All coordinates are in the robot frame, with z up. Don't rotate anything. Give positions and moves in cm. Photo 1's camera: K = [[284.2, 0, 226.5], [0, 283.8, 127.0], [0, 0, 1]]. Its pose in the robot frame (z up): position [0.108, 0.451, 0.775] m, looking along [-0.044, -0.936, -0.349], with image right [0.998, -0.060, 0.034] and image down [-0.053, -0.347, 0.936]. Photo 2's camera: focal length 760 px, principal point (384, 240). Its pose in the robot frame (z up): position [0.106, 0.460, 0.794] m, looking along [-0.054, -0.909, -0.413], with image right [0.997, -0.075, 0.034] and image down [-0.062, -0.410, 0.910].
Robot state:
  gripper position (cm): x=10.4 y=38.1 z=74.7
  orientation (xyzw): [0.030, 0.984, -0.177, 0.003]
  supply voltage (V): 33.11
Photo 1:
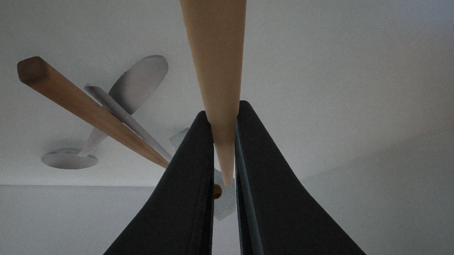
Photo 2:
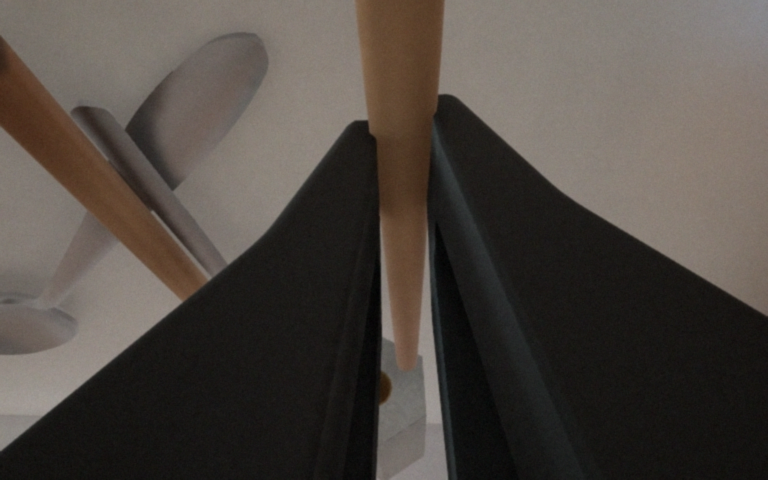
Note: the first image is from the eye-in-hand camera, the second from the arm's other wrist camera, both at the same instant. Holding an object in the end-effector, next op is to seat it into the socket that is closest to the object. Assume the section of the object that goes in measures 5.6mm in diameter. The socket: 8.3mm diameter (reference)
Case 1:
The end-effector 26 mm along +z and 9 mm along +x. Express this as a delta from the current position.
x=0.9 y=0.0 z=2.6
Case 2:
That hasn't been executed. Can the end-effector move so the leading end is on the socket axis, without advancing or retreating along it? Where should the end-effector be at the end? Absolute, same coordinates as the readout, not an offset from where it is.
x=9.6 y=38.1 z=75.0
